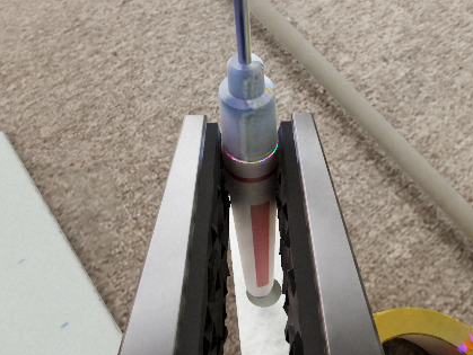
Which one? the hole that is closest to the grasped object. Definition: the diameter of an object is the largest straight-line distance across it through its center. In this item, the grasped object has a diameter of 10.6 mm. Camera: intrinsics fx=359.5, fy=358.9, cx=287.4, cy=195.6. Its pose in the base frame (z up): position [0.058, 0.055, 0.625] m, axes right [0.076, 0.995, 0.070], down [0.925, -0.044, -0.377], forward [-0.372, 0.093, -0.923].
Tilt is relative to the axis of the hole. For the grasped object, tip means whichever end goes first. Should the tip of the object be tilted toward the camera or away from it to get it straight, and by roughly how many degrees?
Toward the camera, 14°

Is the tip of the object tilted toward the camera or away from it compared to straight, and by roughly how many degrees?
Away from the camera, 14°

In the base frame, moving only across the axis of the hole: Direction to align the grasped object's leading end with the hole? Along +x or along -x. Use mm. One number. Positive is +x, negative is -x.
-0.3

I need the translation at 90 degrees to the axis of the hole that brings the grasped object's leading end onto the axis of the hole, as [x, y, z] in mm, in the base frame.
[-0.3, 1.6, -0.1]

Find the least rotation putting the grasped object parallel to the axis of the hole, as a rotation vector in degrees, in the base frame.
[0, -14, 0]

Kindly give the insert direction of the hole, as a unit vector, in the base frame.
[0.39, 0.01, -0.92]

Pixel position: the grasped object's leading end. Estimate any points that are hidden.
(259, 290)

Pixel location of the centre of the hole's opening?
(264, 291)

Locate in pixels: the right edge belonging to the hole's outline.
(281, 289)

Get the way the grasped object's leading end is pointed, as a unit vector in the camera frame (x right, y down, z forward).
[-0.05, 0.52, 0.85]

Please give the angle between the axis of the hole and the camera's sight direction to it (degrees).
31°

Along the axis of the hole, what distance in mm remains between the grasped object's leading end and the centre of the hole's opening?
1.1 mm

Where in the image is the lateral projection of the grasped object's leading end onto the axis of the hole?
(263, 289)

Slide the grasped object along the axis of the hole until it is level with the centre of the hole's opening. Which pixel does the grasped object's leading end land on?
(259, 292)

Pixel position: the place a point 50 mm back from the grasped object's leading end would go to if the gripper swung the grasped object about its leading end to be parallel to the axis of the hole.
(255, 201)
